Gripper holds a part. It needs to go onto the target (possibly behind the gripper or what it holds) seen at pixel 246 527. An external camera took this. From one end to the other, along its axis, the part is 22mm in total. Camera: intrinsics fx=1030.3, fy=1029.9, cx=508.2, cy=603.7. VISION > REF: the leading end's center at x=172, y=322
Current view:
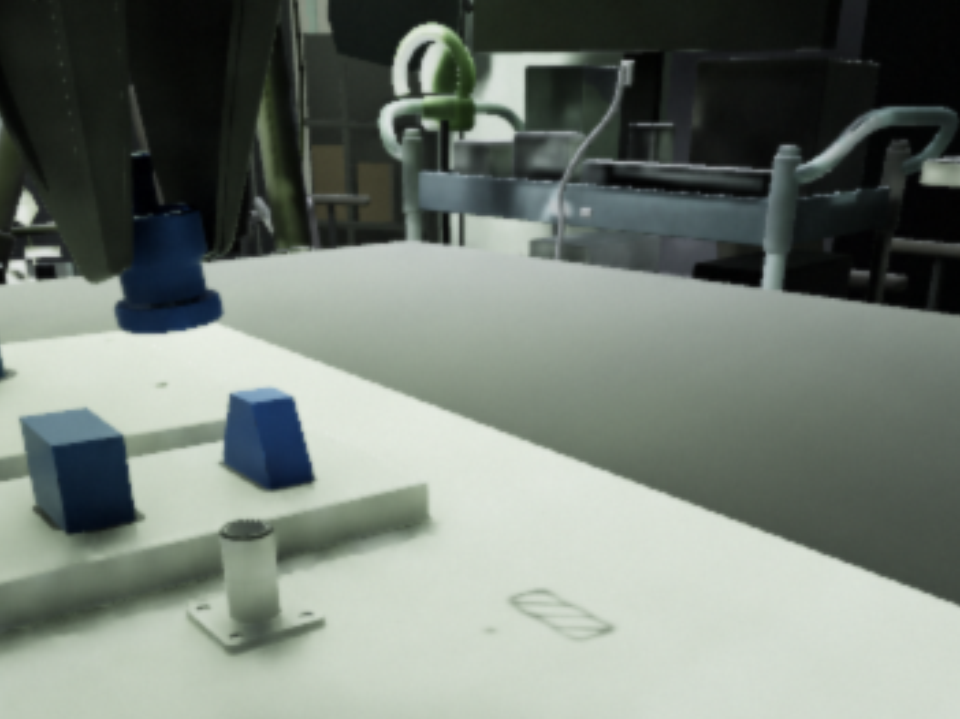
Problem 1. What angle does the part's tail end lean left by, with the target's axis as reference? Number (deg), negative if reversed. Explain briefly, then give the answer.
Leading end at x=172, y=322
20 mm back along its center line: x=138, y=171
If it were straight, that would be at x=153, y=170
The difference has a component of 14.3 px left
At about 7.87 px/mm, that's 14.3 / 7.87 = 1.8 mm
Its tail end leans asin(1.8 / 20) = 5° that way, so its leading end points right
=> 5
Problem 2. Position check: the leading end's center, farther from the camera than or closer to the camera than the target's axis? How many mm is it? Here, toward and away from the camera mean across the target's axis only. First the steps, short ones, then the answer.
Leading end at x=172, y=322, target at x=246, y=527
Gap along the axis ≈ 32.6 mm
Pushed straight on, it lands at x=198, y=534
Its miss has a component of 2.8 px closer to the camera
Scale that way ≈ 2.33 px/mm
Offset = 2.8 / 2.33 = 1.2 mm
=> Closer, 1.2 mm
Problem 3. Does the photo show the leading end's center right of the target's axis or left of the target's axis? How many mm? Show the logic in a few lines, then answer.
Leading end at x=172, y=322, target at x=246, y=527
Gap along the axis ≈ 32.6 mm
Pushed straight on, it lands at x=198, y=534
Its miss has a component of 48.4 px left
Scale that way ≈ 6.56 px/mm
Offset = 48.4 / 6.56 = 7.4 mm
=> Left, 7.4 mm
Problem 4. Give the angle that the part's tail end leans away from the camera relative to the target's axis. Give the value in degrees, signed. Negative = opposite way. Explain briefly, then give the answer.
If it were straight, the part would be seen about 79° from end-on
It's seen about 78° from end-on
Its tail end leans 79 - 78 = 1° closer to the camera, so its leading end points farther from the camera
=> -1
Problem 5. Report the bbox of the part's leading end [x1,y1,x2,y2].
[118, 310, 224, 335]
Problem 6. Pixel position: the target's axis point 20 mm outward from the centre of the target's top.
x=233, y=404
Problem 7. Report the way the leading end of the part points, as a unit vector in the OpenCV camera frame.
[0.06, 0.88, 0.48]
